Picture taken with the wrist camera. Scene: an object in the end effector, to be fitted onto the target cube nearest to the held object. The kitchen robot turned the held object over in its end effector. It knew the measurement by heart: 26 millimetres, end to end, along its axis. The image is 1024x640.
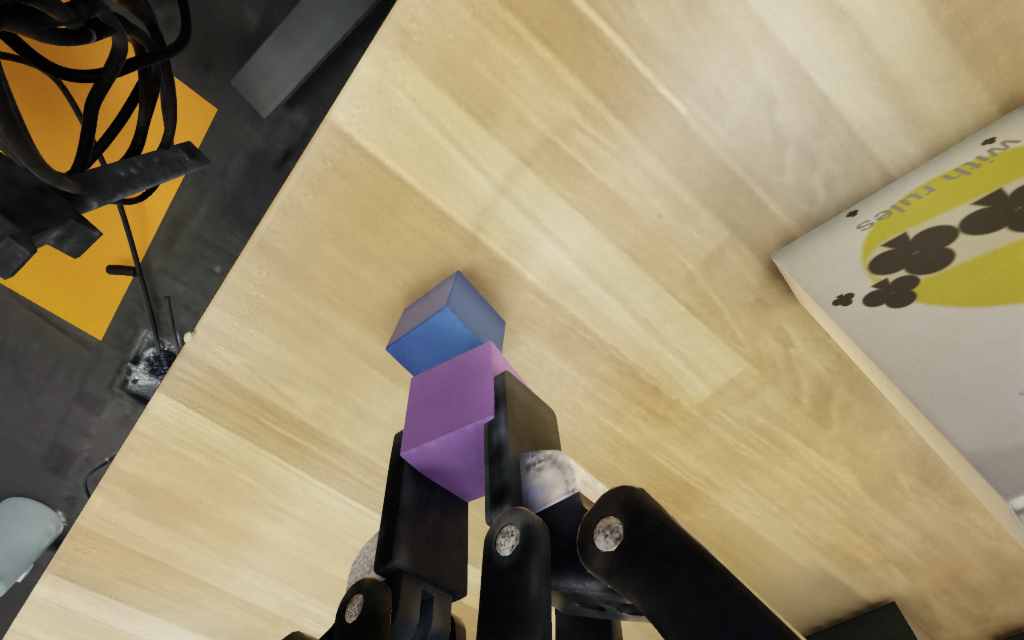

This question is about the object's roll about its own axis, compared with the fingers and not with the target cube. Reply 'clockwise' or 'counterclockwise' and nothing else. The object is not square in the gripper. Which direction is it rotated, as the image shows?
clockwise

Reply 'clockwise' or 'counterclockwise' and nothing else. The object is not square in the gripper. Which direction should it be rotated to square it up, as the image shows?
counterclockwise

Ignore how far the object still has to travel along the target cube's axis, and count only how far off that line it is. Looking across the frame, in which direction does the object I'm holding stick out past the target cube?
To the right.

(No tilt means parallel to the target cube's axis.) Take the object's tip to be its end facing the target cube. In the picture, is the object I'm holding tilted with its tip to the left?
Yes

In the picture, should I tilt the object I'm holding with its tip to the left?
No

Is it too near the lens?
Yes

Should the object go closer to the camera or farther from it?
Farther

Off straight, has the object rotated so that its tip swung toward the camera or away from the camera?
Toward the camera

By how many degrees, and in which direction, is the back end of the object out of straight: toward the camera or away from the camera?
7.0°, away from the camera

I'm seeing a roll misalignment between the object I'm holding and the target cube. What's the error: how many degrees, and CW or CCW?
8.1° CW

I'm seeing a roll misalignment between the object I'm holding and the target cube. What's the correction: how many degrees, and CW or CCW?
8.1° CCW

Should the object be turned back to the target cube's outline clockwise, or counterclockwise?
counterclockwise
